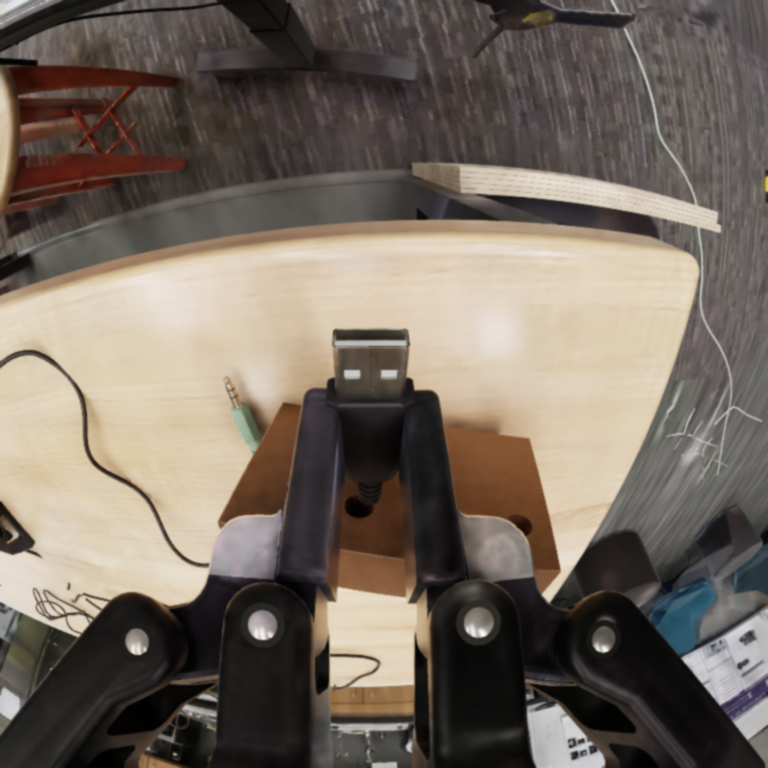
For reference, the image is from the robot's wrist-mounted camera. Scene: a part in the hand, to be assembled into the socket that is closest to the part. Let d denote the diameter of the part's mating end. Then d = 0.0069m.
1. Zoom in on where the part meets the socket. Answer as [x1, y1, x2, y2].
[210, 370, 450, 610]
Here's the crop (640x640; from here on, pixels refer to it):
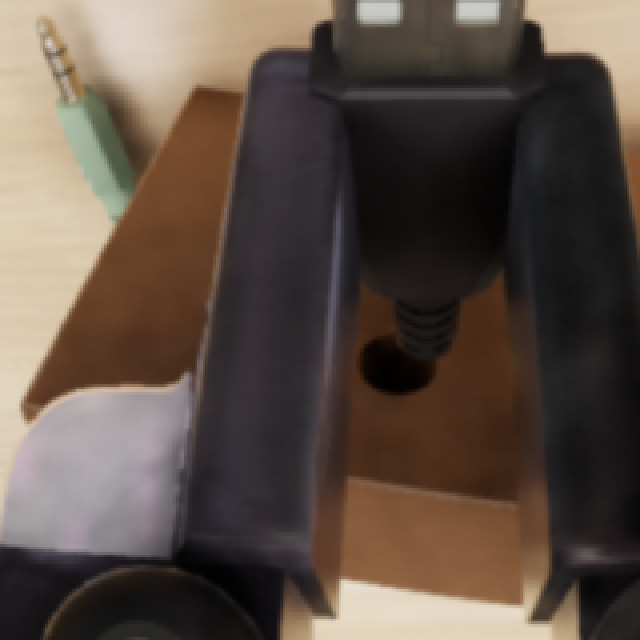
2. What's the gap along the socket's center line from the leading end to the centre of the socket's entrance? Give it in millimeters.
13 mm
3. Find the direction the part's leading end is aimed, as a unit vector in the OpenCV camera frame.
[-0.03, 0.66, 0.75]
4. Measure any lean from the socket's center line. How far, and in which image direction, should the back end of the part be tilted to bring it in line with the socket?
3° to the right
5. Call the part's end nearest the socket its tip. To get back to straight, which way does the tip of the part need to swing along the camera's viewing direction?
Toward the camera
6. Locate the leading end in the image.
[426, 334]
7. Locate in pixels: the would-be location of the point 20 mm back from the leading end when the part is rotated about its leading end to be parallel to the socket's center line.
[442, 191]
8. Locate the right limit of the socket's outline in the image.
[437, 367]
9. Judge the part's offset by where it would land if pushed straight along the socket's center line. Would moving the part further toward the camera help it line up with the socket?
No
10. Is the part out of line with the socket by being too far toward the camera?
Yes
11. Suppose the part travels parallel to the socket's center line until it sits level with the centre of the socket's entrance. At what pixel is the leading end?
[418, 405]
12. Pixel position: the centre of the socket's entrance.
[397, 363]
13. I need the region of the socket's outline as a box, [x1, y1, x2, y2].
[357, 334, 437, 394]
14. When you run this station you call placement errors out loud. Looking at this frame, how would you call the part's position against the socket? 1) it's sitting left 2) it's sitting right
2
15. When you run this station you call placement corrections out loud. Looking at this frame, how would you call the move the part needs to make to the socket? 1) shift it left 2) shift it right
1
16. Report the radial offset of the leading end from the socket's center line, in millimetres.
7 mm
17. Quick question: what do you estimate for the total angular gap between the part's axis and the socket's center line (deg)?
16°
